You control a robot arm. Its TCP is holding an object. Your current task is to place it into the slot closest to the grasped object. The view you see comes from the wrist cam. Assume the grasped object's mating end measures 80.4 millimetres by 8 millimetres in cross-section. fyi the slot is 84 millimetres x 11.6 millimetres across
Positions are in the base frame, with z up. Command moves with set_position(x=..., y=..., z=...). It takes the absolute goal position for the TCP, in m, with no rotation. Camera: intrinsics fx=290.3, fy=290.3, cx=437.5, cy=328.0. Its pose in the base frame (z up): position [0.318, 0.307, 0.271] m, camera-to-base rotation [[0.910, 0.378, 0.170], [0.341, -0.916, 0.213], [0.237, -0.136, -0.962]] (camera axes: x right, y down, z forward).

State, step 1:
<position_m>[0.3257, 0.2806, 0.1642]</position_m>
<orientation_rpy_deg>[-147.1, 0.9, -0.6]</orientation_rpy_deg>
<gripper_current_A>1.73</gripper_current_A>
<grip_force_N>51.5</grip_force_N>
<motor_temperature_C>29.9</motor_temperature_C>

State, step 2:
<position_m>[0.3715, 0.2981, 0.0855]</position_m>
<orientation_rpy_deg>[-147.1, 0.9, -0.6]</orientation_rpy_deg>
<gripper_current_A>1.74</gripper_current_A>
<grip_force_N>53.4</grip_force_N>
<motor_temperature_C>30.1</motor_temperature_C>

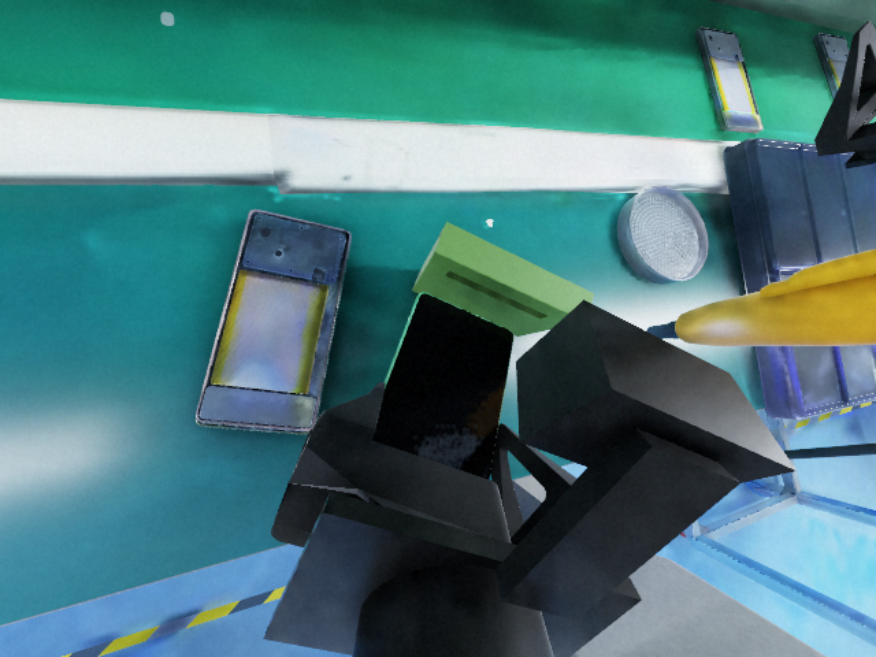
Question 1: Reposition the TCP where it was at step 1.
set_position(x=0.3257, y=0.2806, z=0.1642)
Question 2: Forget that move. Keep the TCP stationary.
set_position(x=0.3715, y=0.2981, z=0.0855)
